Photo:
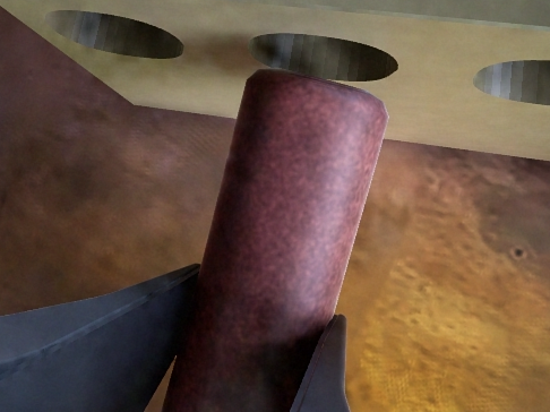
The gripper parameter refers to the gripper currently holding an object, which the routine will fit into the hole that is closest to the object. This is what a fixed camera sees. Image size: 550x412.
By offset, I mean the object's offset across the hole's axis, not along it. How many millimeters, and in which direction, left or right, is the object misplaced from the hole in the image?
0.8 mm, right

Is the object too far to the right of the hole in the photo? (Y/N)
Y

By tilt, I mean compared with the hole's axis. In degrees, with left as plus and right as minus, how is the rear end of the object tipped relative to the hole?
+6°

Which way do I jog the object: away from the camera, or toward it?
away

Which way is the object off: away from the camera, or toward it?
toward

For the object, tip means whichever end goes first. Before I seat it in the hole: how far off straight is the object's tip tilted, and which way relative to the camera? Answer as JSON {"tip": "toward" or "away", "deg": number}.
{"tip": "toward", "deg": 14}

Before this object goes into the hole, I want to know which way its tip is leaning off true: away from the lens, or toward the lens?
Toward the lens

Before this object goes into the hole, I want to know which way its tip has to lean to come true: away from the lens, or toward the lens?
Away from the lens
